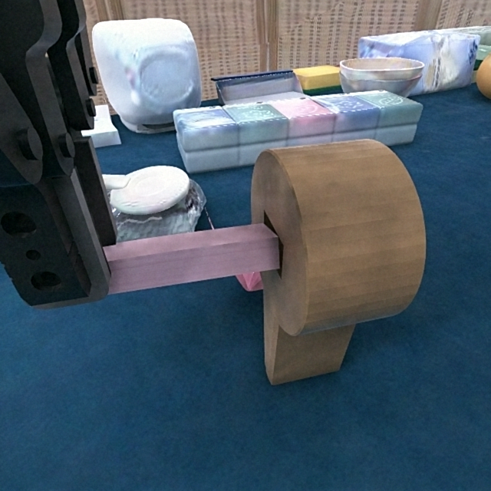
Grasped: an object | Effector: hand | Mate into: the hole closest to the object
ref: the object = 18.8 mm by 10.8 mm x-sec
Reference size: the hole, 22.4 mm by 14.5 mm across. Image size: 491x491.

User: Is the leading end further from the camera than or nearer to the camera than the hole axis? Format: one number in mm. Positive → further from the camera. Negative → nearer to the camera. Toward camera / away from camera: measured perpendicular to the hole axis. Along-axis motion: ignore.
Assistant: 0
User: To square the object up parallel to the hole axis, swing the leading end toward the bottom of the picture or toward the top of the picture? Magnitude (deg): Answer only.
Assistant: up, 1°
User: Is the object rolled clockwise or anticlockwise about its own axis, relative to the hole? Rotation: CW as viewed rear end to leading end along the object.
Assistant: anticlockwise
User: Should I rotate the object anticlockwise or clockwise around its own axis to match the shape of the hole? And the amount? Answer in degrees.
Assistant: clockwise, 19°
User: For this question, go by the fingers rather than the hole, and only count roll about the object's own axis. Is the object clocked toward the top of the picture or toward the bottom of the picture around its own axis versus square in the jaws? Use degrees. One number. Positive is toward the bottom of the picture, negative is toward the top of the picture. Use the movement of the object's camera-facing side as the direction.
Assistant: -17
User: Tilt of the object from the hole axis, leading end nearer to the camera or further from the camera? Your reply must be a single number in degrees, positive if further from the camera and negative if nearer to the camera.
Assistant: 0
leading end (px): [270, 244]
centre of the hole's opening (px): [272, 243]
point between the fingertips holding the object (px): [73, 252]
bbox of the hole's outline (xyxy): [263, 209, 283, 280]
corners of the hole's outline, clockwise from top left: [264, 209], [283, 245], [281, 280], [263, 241]
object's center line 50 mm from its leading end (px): [121, 265]
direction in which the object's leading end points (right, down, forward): [0.98, -0.13, 0.17]
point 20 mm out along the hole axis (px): [215, 252]
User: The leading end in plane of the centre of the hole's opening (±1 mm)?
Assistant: yes
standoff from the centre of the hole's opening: 1 mm
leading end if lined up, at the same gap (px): [270, 243]
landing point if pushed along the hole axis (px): [272, 244]
